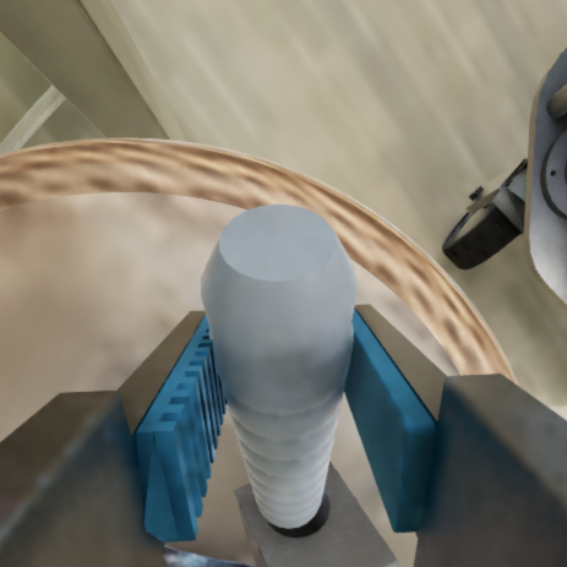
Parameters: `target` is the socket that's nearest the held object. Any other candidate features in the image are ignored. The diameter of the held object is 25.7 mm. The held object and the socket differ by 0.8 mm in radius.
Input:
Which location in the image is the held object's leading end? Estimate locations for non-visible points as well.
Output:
(289, 496)
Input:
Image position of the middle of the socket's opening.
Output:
(297, 506)
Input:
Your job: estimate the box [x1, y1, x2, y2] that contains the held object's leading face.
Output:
[257, 466, 320, 529]
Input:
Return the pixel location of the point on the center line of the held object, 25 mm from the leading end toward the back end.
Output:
(288, 475)
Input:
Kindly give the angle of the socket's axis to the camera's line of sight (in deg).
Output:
31
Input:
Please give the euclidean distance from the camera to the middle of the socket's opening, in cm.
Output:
16.7 cm
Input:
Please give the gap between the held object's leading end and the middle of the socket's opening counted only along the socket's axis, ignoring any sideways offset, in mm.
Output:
7.7
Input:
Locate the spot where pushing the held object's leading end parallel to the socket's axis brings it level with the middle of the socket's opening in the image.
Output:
(290, 506)
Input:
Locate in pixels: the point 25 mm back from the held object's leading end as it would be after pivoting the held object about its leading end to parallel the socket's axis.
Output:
(285, 458)
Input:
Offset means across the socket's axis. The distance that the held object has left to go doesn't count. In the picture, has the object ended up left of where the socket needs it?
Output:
Yes
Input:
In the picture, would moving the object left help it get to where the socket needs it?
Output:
No
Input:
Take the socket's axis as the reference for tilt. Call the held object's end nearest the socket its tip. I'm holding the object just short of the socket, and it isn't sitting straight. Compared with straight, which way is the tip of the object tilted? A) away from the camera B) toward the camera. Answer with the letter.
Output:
A
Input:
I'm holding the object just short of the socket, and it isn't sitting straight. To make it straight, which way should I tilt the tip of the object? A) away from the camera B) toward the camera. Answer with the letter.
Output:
B
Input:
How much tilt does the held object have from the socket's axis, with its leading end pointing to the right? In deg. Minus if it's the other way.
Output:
-1
